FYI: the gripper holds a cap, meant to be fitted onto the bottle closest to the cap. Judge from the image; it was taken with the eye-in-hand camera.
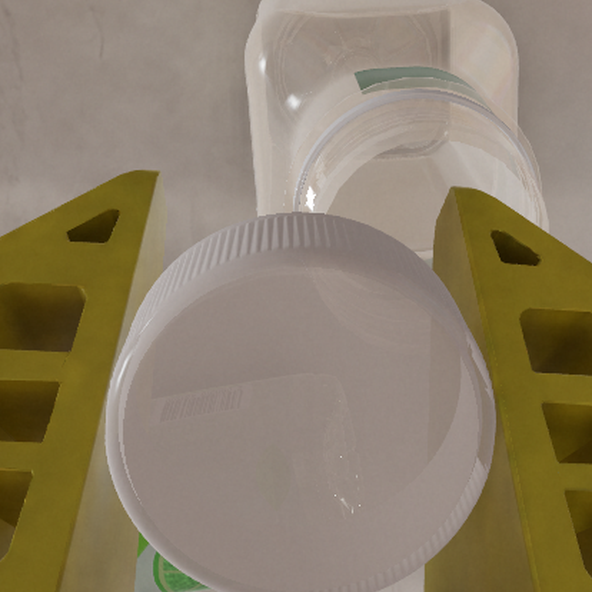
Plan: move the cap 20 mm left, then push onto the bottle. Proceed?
No. That move goes the wrong way. Tilt the cap's tail end 5 degrees away from the camera, pivoting on its leading end. Shift the cap 20 mm right. Then slide it straight on.
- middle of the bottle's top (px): (429, 247)
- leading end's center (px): (299, 382)
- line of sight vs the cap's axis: 23 degrees
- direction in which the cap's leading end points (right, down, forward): [-0.05, -0.28, 0.96]
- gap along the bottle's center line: 33 mm
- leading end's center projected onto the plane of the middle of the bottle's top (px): (296, 276)
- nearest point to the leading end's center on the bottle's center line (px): (470, 345)
